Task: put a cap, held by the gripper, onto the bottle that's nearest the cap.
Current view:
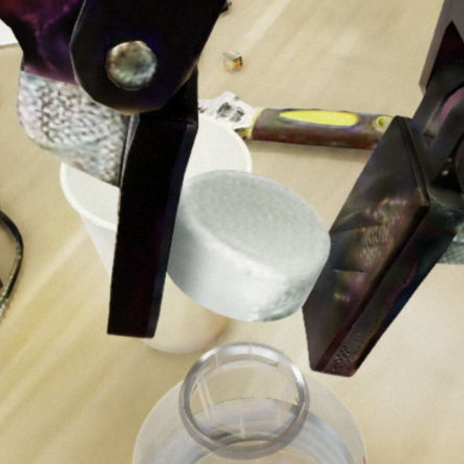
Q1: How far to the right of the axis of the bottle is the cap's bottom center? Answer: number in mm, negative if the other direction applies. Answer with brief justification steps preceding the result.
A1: Bottom at [236, 266], bottle at [246, 376]
Gap along the axis ≈ 36.6 mm
Pushed straight on, it lands at [244, 384]
Its miss has a component of 2.1 px to the left
Scale that way ≈ 4.72 px/mm
Offset = 2.1 / 4.72 = 0.4 mm
Answer: -0.4
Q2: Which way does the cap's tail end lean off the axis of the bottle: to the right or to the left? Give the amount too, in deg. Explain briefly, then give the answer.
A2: Bottom at [236, 266]
10 mm back along its center line: [253, 218]
If it were straight, that would be at [233, 222]
The difference has a component of 20.1 px to the right
At about 6.37 px/mm, that's 20.1 / 6.37 = 3.2 mm
Its tail end leans asin(3.2 / 10) = 19° that way, so its bottom points to the left
Answer: 19° right
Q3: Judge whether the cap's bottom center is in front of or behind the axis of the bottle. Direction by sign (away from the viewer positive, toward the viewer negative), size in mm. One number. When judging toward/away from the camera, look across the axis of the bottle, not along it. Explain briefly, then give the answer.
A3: Bottom at [236, 266], bottle at [246, 376]
Gap along the axis ≈ 36.6 mm
Pushed straight on, it lands at [244, 384]
Its miss has a component of 7.0 px toward the viewer
Scale that way ≈ 3.95 px/mm
Offset = 7.0 / 3.95 = 1.8 mm
Answer: -1.8
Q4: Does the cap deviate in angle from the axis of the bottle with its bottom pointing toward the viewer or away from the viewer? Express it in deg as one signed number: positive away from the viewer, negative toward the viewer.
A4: -8
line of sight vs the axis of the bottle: 33°
